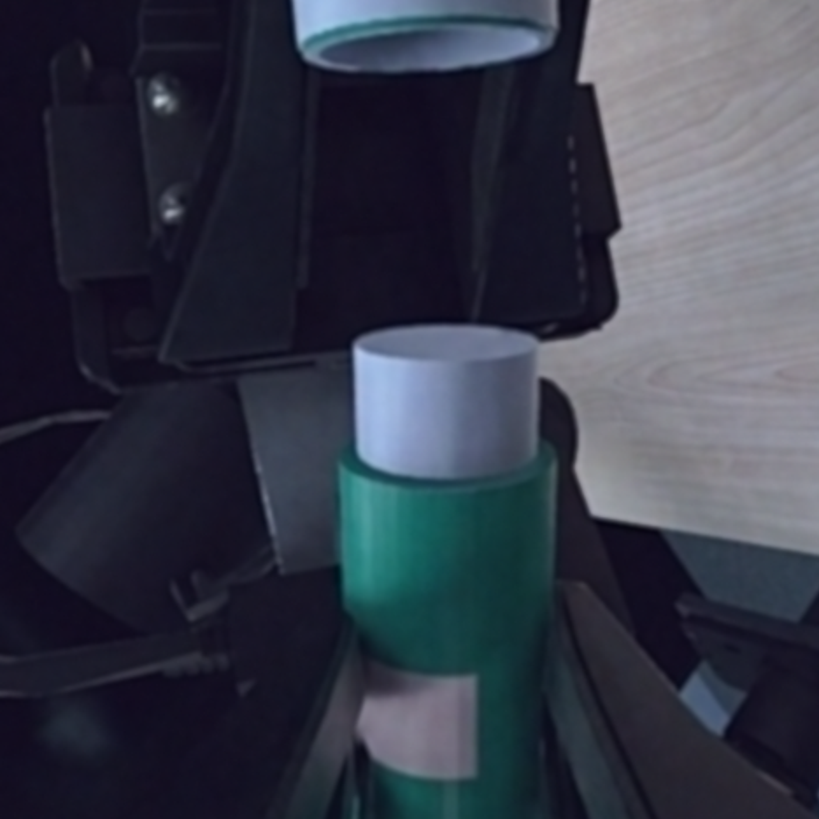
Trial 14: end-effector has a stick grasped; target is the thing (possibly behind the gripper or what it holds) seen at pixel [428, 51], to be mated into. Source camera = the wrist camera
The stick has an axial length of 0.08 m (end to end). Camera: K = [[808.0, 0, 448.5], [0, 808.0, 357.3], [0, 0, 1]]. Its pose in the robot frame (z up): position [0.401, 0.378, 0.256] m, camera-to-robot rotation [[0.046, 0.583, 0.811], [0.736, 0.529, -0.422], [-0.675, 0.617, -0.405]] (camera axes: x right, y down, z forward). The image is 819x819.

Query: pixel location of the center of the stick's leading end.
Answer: [447, 341]
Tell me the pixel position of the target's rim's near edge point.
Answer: [427, 29]
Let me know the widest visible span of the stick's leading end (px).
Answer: 184
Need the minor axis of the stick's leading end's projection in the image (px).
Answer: 35
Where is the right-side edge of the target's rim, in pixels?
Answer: [538, 44]
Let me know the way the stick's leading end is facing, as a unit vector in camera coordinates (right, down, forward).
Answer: [0.00, -0.98, -0.21]
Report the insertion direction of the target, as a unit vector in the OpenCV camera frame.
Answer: [-0.06, -0.98, -0.20]
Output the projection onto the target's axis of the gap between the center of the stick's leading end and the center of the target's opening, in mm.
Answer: 29.3
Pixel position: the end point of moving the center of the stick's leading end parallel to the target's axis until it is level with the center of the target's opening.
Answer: [430, 56]
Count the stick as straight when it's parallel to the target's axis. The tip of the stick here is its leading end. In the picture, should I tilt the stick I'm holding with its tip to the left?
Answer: Yes
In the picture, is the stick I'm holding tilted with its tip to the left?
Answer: No
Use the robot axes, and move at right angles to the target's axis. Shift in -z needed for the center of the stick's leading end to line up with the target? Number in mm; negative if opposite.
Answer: -1.8
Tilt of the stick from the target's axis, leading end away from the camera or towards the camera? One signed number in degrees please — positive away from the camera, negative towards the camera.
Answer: -1
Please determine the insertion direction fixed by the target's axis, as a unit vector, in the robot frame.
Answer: [-0.73, -0.48, -0.48]
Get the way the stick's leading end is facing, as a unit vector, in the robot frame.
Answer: [-0.74, -0.43, -0.52]
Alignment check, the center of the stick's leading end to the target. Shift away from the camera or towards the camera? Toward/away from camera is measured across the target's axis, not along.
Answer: Towards
